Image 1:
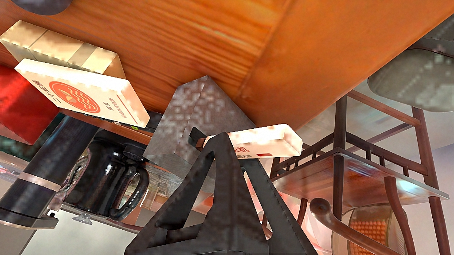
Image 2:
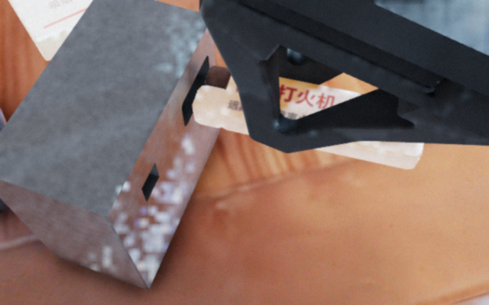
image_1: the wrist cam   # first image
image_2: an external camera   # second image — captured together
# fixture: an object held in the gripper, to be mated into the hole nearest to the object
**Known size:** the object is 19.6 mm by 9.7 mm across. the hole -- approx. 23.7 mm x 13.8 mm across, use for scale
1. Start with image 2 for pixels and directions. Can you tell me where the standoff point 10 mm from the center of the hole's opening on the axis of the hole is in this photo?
(223, 99)

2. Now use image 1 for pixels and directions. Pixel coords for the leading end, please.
(204, 149)

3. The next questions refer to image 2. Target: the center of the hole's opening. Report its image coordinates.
(196, 91)

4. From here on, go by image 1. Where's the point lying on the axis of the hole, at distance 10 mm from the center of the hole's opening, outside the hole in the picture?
(210, 140)

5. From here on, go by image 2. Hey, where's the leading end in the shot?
(200, 92)

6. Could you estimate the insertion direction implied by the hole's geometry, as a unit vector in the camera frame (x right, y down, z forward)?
[-0.94, -0.29, 0.16]

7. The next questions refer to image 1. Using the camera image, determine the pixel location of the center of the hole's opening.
(201, 141)

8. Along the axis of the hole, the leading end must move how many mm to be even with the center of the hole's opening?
3.0 mm

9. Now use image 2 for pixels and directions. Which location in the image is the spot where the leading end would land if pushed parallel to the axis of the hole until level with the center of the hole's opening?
(191, 90)

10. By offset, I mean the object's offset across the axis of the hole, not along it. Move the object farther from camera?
Yes

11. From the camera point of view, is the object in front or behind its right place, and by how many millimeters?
In front, 5.7 mm

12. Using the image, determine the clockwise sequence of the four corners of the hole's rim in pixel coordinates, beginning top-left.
(208, 52), (210, 77), (185, 129), (181, 106)

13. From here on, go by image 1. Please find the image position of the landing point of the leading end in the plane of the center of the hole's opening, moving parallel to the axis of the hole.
(202, 149)

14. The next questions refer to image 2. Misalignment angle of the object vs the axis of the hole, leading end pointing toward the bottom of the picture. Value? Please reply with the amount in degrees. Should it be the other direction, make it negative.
5

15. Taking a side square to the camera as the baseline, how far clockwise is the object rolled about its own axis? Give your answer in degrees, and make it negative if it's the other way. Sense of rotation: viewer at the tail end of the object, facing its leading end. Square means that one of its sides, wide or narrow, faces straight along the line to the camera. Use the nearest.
33

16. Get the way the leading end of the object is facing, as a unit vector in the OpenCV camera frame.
[-0.96, -0.22, 0.16]

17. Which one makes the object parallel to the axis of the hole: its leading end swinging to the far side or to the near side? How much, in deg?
1° to the far side

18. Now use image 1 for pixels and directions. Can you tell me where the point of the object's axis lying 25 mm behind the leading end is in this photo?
(229, 146)
